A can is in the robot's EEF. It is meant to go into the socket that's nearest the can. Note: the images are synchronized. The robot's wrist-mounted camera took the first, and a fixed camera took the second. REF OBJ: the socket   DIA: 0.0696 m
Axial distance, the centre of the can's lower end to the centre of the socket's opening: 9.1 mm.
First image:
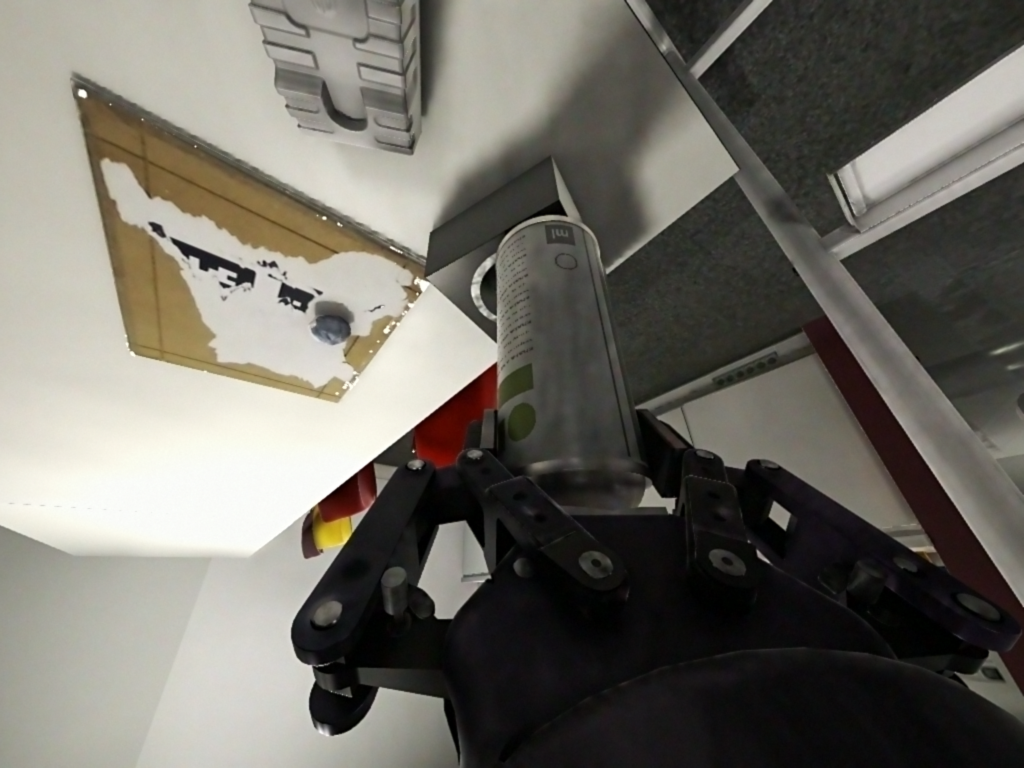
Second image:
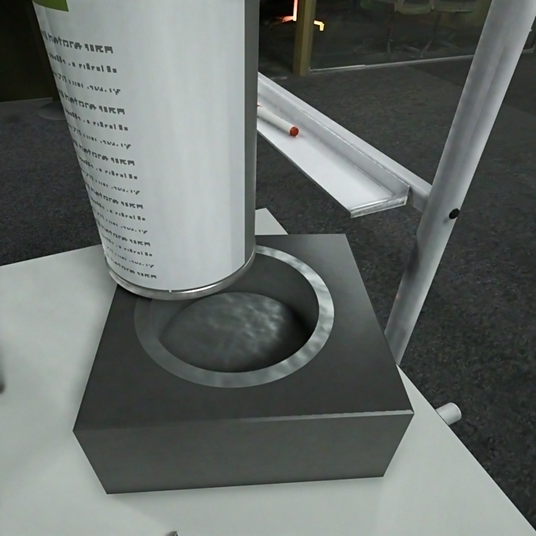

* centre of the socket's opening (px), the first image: (527, 291)
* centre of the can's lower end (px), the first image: (546, 262)
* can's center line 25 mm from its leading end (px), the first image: (550, 291)
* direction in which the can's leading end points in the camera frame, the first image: [-0.03, -0.86, 0.51]
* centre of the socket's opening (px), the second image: (235, 302)
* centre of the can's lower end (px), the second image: (182, 247)
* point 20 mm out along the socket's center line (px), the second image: (234, 265)
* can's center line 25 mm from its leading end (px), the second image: (176, 199)
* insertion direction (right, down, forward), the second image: [-0.03, 0.76, 0.65]
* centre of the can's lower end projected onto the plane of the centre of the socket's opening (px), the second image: (184, 263)
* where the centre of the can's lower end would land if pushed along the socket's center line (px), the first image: (545, 253)

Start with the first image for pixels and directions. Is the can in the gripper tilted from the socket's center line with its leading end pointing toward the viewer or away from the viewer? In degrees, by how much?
0°

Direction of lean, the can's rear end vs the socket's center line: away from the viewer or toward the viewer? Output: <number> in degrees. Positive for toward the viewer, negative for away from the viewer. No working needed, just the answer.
0

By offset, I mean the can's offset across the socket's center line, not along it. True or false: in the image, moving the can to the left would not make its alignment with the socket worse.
True

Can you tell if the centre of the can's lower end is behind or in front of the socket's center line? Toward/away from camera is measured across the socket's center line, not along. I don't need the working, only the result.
in front

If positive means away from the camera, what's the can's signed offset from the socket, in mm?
-31 mm

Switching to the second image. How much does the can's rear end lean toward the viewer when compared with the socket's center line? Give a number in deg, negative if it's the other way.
1
